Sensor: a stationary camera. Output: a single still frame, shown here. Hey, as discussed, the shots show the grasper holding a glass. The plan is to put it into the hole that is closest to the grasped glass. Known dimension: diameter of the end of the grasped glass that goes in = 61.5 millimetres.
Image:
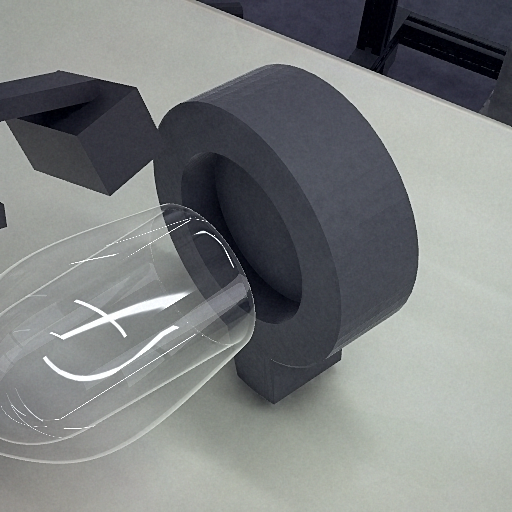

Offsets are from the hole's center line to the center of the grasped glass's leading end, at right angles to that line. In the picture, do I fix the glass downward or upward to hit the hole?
Fix it upward in the picture.
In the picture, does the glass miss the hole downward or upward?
It misses downward in the picture.
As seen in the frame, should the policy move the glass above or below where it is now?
Above
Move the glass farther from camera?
No
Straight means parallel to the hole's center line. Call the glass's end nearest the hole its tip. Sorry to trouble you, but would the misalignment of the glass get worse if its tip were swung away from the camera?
Yes
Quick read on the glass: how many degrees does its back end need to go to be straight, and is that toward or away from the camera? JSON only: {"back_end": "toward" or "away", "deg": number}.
{"back_end": "away", "deg": 5}
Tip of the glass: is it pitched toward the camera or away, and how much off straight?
Away, 5°
